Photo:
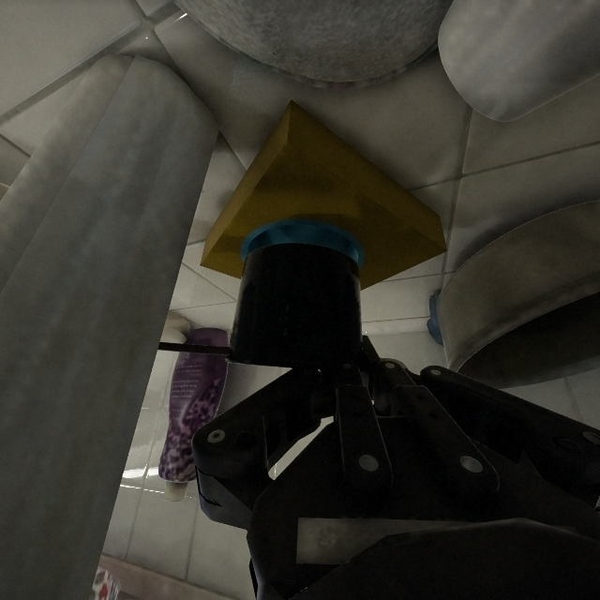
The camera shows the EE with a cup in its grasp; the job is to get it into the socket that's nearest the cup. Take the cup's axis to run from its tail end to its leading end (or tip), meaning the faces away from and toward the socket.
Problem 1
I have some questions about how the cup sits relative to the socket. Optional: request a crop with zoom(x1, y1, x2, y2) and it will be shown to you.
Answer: zoom(150, 140, 440, 430)
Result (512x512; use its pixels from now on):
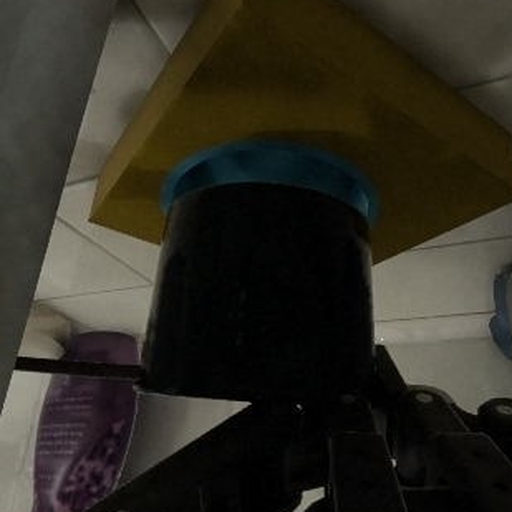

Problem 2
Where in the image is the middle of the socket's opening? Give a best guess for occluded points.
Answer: [269, 214]

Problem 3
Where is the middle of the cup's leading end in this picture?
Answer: [268, 221]

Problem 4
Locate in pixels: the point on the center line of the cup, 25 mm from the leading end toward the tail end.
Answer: [263, 290]

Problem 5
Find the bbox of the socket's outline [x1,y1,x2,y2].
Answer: [171, 149, 367, 258]

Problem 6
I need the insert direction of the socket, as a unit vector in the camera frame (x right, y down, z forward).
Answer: [0.05, -0.91, 0.42]

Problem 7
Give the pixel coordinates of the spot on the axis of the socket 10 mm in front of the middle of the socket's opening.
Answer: [268, 236]

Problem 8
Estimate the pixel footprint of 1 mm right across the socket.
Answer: 2.6

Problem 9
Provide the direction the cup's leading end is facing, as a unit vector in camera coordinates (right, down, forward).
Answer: [0.07, -0.97, 0.23]

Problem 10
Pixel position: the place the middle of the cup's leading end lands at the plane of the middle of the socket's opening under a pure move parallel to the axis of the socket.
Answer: [270, 193]

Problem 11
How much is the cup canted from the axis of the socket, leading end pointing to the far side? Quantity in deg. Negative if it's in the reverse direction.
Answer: -11

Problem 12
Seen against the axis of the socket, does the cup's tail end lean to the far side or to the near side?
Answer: far side

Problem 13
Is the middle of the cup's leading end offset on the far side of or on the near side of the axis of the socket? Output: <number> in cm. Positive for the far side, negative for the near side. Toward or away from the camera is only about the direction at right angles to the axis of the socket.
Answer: -1.35

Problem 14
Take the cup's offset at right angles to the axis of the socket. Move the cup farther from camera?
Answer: Yes
